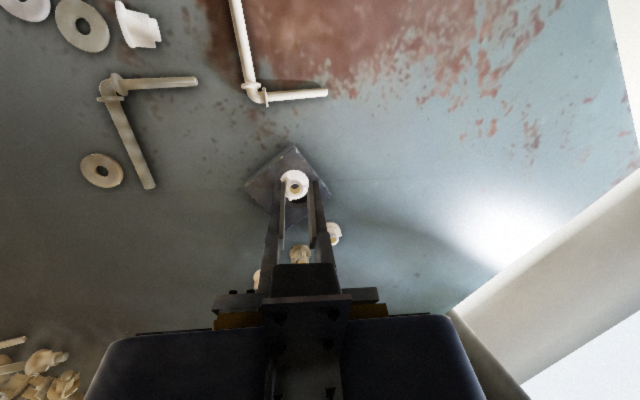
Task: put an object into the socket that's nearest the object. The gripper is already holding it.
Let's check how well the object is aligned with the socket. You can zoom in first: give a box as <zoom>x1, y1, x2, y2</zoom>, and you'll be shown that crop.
<zoom>240, 130, 340, 230</zoom>
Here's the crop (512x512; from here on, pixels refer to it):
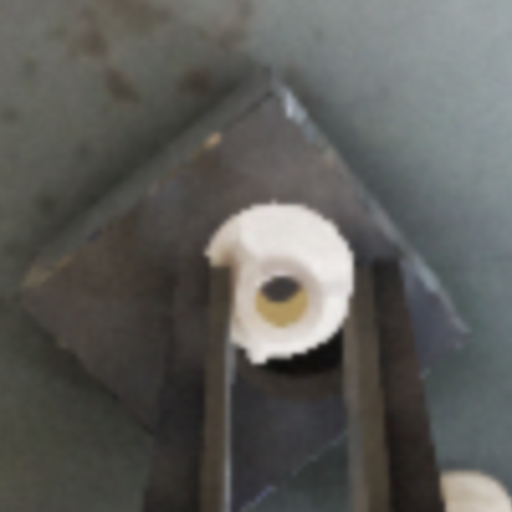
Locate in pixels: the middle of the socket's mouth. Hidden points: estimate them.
[304, 326]
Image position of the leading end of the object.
[278, 279]
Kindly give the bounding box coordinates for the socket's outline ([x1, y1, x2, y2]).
[221, 247, 387, 401]
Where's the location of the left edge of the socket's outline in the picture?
[221, 338]
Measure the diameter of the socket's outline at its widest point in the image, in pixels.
166 px
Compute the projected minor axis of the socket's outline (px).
154 px
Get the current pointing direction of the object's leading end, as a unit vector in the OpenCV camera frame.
[-0.14, -0.25, 0.96]
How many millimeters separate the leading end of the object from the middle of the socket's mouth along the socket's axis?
5.4 mm
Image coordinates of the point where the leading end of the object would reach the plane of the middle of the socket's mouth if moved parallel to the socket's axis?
[277, 268]
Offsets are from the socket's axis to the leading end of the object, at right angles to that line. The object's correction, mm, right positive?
3.0 mm
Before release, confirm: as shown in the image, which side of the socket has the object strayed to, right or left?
Left
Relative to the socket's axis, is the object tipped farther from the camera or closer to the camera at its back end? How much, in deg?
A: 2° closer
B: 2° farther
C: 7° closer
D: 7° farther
C
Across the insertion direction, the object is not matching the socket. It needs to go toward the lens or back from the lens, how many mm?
Back from the lens, 10.7 mm.
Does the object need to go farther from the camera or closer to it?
Farther from the camera, by 10.7 mm.
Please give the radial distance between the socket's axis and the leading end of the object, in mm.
11.1 mm
